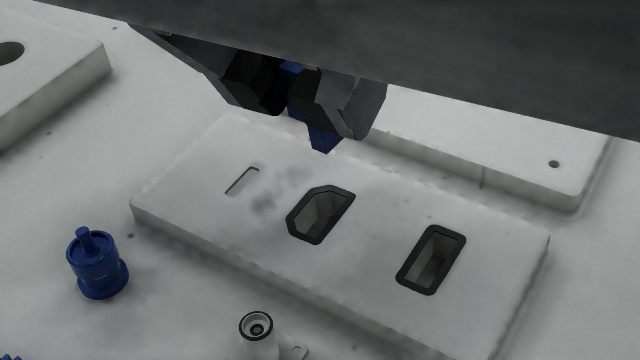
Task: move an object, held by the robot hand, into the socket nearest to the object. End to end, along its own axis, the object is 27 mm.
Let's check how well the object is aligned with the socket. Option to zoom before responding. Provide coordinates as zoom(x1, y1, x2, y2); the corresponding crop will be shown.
zoom(240, 90, 430, 280)
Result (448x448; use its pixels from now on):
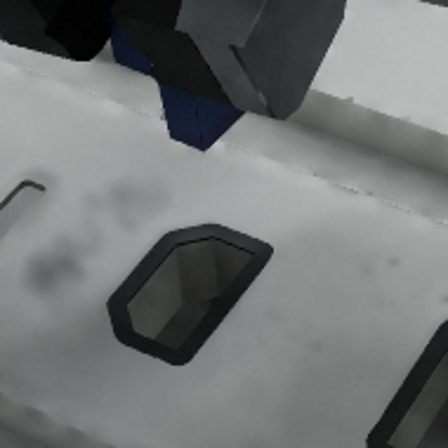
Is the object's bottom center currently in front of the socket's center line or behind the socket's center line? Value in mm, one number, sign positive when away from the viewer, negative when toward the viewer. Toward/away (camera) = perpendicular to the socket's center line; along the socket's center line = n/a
9.4
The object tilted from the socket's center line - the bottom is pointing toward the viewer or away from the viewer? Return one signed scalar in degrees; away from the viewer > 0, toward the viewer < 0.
-2
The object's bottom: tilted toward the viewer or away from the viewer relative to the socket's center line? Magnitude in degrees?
Toward, 2 deg
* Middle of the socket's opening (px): (183, 286)
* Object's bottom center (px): (224, 98)
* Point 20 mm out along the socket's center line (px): (171, 171)
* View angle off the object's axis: 51 deg
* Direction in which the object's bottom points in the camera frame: [0.15, 0.72, 0.68]
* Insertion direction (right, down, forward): [0.07, 0.71, 0.70]
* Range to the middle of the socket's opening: 20.2 cm
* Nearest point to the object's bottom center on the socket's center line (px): (170, 157)
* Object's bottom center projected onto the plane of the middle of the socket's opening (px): (233, 229)
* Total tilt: 5 deg
